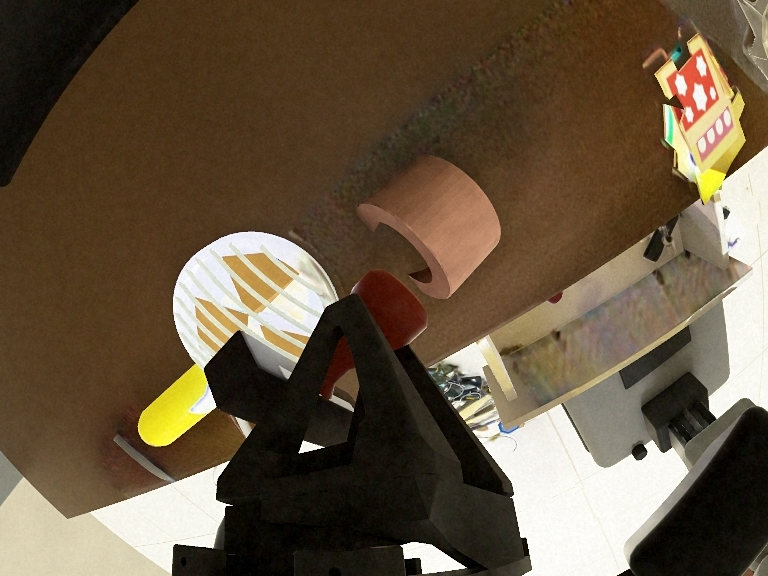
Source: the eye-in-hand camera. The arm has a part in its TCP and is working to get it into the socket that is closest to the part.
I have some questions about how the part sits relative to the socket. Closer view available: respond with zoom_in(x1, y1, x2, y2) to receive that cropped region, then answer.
zoom_in(290, 150, 550, 410)
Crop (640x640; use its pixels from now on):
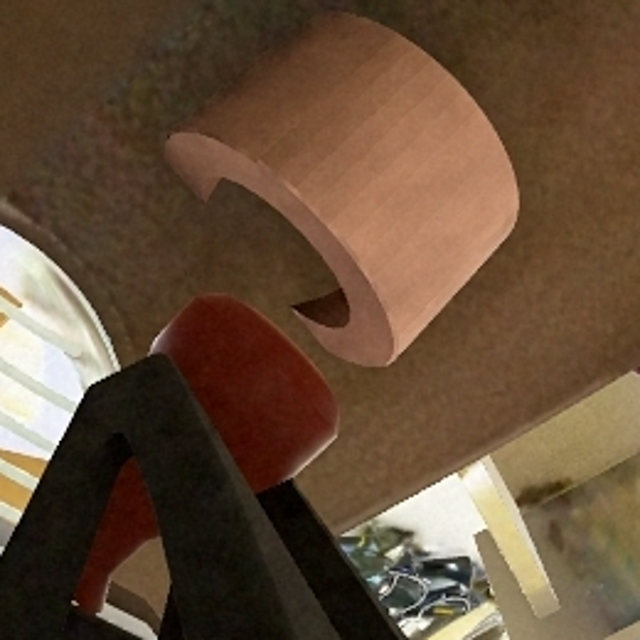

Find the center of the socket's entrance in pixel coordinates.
(273, 254)

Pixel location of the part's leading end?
(287, 344)

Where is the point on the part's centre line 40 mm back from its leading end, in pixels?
(111, 521)

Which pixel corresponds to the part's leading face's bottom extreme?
(344, 402)

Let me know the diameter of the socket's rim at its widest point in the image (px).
203 px

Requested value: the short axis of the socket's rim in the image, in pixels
64 px

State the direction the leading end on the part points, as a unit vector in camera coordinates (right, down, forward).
[0.70, -0.71, 0.06]

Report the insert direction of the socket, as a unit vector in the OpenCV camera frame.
[0.69, -0.69, 0.22]

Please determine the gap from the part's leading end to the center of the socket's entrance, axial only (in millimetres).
11.4 mm

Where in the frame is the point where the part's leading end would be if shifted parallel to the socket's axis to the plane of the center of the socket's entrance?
(334, 296)

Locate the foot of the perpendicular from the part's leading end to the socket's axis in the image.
(227, 299)

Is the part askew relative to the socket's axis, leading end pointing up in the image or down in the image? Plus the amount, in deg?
0°

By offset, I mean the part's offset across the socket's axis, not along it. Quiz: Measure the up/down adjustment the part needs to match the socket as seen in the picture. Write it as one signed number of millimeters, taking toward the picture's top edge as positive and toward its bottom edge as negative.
+12.1 mm

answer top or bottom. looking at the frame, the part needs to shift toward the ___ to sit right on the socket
top

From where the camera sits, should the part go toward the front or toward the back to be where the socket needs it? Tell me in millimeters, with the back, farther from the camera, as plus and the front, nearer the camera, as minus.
+7.1 mm

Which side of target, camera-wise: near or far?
Near.

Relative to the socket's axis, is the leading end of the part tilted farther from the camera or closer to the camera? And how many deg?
Closer, 9°

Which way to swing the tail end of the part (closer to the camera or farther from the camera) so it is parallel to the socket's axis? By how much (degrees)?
Closer, 9°
